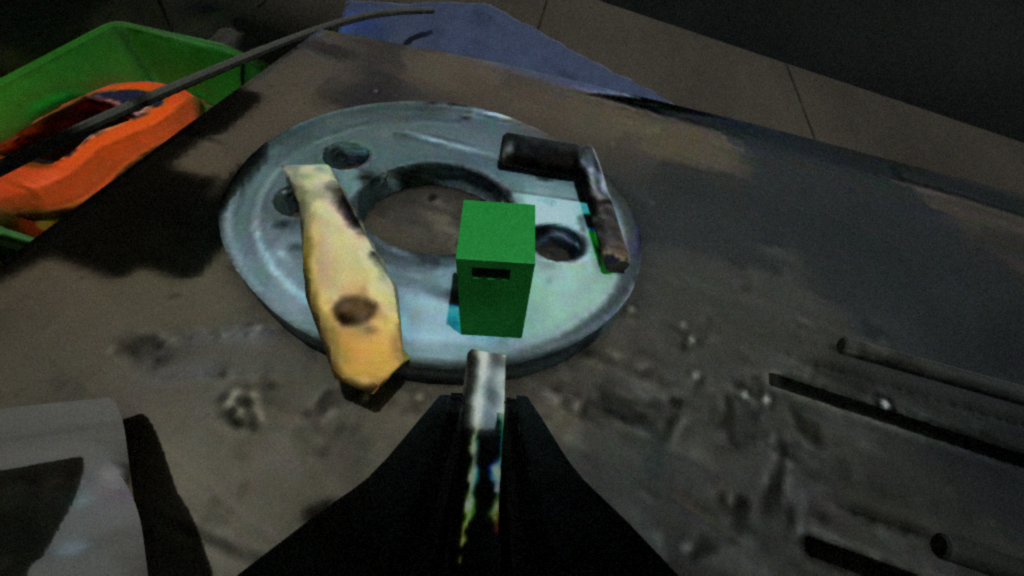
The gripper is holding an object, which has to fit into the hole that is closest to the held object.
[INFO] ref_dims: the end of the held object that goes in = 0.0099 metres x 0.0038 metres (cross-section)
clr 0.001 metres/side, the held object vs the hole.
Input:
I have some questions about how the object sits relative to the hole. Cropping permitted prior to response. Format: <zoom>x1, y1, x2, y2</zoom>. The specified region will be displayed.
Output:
<zoom>330, 180, 680, 530</zoom>
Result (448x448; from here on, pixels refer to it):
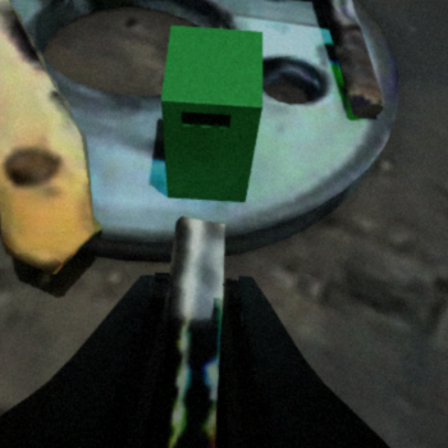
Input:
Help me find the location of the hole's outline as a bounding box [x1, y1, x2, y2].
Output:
[181, 111, 231, 129]
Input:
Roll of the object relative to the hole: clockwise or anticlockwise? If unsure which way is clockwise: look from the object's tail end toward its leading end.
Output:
Clockwise
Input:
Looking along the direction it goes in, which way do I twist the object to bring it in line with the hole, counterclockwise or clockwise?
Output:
Twist it 20° counterclockwise.
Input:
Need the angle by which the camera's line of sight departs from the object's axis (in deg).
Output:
70°
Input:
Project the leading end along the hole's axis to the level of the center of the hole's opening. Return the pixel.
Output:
[209, 104]
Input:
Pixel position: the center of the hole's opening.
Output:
[206, 120]
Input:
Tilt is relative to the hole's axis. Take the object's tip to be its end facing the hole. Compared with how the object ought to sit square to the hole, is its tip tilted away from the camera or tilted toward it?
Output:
Toward it
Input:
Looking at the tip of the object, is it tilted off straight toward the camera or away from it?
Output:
Toward
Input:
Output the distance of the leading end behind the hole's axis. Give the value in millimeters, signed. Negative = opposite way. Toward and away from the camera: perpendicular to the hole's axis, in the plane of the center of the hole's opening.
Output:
-6
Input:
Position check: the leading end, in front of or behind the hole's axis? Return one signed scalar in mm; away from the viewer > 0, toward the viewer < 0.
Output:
-6
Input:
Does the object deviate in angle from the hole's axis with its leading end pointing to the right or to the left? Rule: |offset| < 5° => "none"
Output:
none
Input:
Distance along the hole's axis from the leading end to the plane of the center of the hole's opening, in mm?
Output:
30 mm
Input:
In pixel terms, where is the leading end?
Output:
[200, 222]
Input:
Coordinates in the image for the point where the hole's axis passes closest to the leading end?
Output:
[197, 235]
